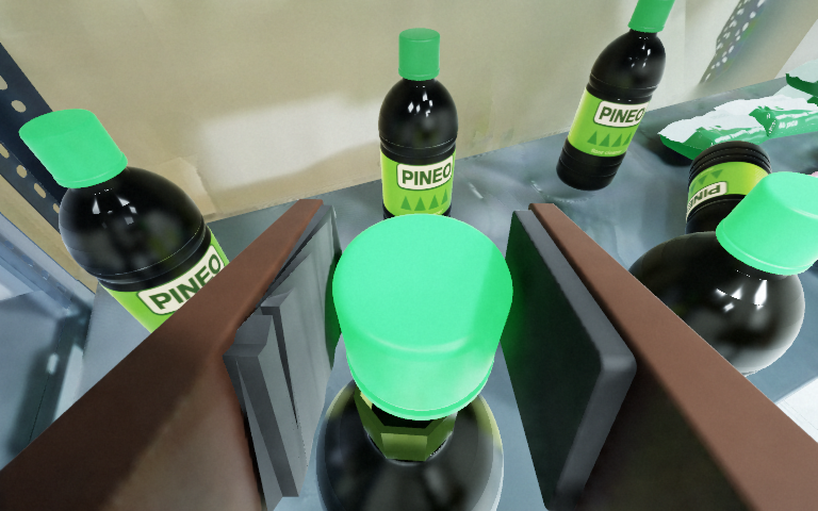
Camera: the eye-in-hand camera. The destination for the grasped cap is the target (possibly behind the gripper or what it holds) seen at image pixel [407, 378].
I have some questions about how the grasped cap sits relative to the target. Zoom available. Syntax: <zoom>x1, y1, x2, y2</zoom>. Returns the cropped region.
<zoom>260, 200, 550, 490</zoom>
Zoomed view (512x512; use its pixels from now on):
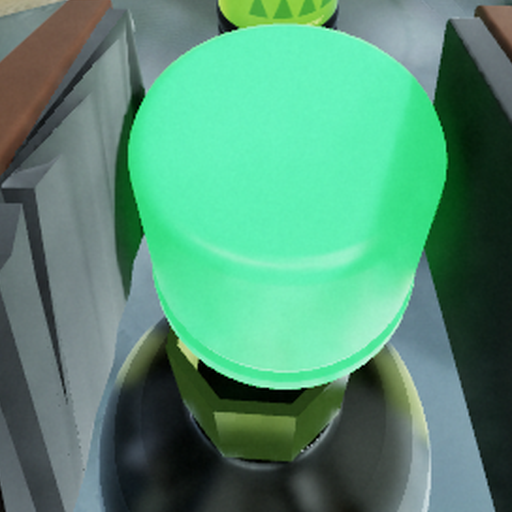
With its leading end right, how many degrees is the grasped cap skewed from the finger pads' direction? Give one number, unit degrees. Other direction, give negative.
0
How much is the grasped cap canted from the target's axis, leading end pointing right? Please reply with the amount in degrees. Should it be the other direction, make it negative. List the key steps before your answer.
Leading end at (282, 255)
20 mm back along its center line: (285, 158)
If it were straight, that would be at (286, 152)
The difference has a component of 0.7 px left
At about 10.49 px/mm, that's 0.7 / 10.49 = 0.1 mm
Its upper end leans asin(0.1 / 20) = 0° that way
Answer: 0
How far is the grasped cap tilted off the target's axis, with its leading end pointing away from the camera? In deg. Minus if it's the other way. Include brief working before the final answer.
Leading end at (282, 255)
20 mm back along its center line: (285, 158)
If it were straight, that would be at (286, 152)
The difference has a component of 5.7 px toward the camera
At about 8.37 px/mm, that's 5.7 / 8.37 = 0.7 mm
Its upper end leans asin(0.7 / 20) = 2° that way, so its leading end points away from the camera
Answer: 2
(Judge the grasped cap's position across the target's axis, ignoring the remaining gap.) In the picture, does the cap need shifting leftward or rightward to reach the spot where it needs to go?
It needs shifting leftward.
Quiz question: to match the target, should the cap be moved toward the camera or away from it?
Toward it
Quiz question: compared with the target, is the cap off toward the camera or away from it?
Away from it
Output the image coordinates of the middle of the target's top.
(261, 316)
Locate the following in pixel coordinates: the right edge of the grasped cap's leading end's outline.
(410, 257)
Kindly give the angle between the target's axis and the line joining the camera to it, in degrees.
23
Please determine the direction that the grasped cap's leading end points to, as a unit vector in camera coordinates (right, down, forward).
[0.01, 0.65, 0.76]
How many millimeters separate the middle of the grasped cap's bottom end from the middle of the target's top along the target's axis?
10.4 mm
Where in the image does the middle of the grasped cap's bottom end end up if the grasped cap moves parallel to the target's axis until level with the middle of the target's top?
(281, 294)
